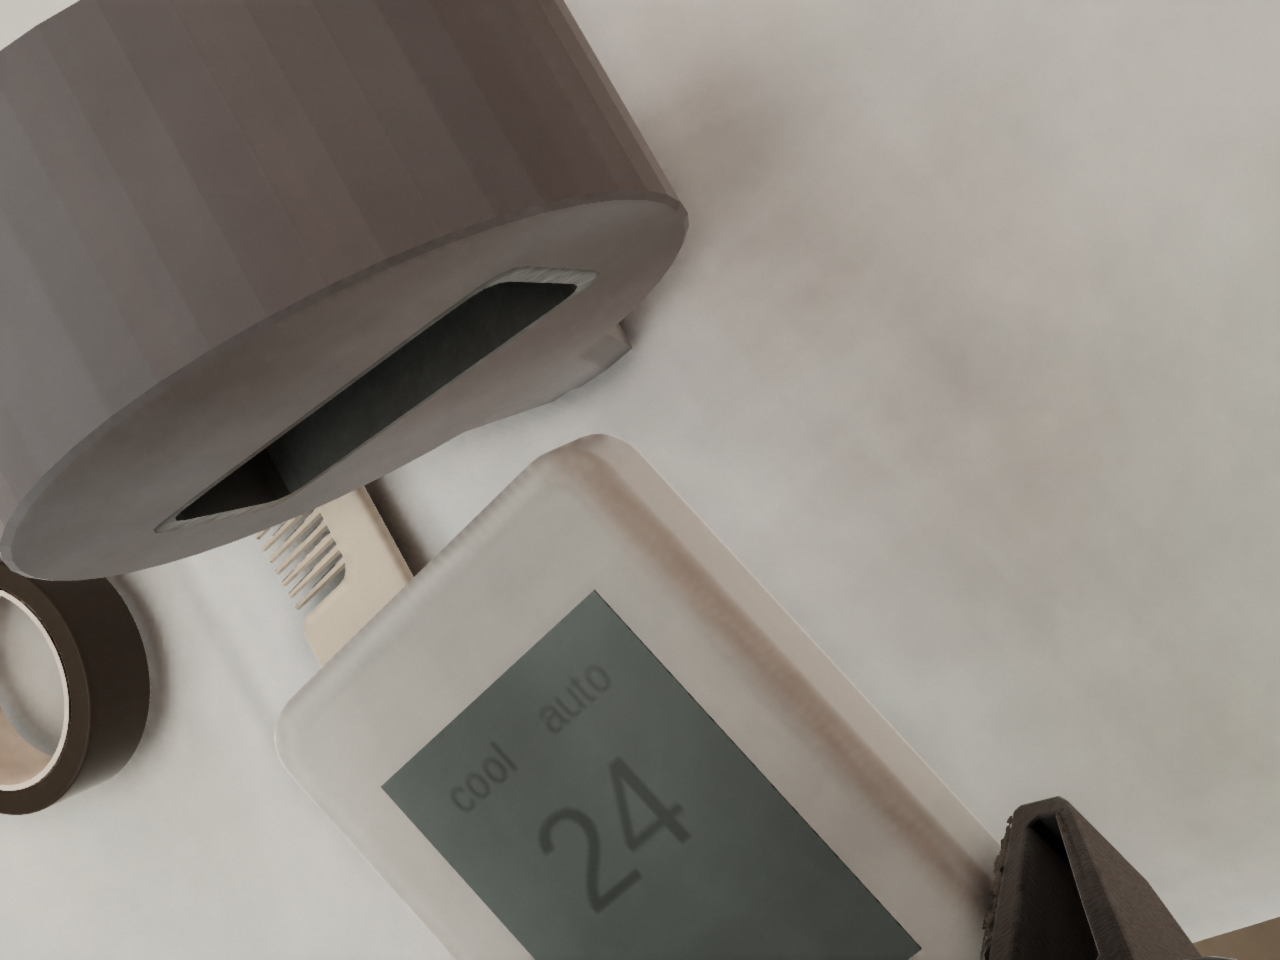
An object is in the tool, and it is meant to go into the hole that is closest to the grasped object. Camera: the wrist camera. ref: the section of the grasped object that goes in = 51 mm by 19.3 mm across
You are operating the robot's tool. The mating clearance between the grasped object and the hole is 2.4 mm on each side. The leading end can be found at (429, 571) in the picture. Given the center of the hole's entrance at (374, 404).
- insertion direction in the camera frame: [-0.49, -0.87, 0.09]
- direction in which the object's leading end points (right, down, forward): [-0.68, -0.74, 0.04]
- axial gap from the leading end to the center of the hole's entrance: 23.3 mm
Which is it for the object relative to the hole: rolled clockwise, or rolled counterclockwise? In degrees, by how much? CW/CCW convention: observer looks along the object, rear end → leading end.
clockwise, 7°
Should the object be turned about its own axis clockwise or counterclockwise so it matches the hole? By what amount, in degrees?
counterclockwise, 7°
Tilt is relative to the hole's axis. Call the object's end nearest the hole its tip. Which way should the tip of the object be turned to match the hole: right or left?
Right
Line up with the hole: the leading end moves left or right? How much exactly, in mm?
right, 3.6 mm
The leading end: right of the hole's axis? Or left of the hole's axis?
left
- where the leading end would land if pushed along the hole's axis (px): (331, 391)
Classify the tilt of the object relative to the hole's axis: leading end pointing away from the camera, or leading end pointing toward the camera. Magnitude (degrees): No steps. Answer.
toward, 1°
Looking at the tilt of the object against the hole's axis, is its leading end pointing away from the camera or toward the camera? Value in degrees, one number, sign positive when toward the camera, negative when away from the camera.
1
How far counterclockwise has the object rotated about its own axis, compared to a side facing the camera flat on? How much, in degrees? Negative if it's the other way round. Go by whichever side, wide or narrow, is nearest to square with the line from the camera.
25
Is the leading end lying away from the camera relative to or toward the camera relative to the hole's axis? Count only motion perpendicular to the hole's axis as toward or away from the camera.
toward
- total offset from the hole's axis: 15.2 mm
